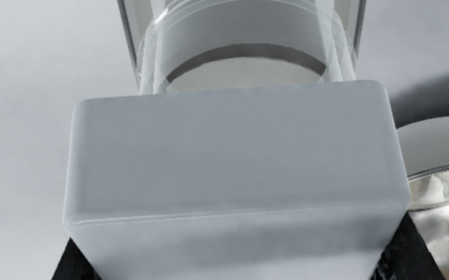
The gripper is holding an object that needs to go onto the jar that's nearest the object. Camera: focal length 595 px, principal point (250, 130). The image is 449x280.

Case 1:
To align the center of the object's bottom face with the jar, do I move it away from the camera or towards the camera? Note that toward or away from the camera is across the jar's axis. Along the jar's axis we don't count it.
towards
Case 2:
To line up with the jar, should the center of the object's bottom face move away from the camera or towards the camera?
towards
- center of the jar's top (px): (249, 117)
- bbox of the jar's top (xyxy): [138, 31, 357, 182]
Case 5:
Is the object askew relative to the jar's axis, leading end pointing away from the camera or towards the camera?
towards
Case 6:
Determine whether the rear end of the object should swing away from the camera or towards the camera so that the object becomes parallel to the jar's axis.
towards
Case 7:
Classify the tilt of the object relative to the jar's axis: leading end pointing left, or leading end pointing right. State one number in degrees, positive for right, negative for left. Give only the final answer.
-1
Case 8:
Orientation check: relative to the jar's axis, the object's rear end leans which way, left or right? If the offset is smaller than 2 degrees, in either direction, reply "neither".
neither
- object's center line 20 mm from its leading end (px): (241, 248)
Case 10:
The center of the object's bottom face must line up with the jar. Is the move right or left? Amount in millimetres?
right, 4 mm
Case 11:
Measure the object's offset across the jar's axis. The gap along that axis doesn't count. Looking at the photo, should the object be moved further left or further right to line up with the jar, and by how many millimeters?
Further right, 4 mm
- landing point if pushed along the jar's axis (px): (233, 125)
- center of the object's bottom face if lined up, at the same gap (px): (252, 156)
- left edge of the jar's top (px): (139, 123)
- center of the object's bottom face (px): (235, 164)
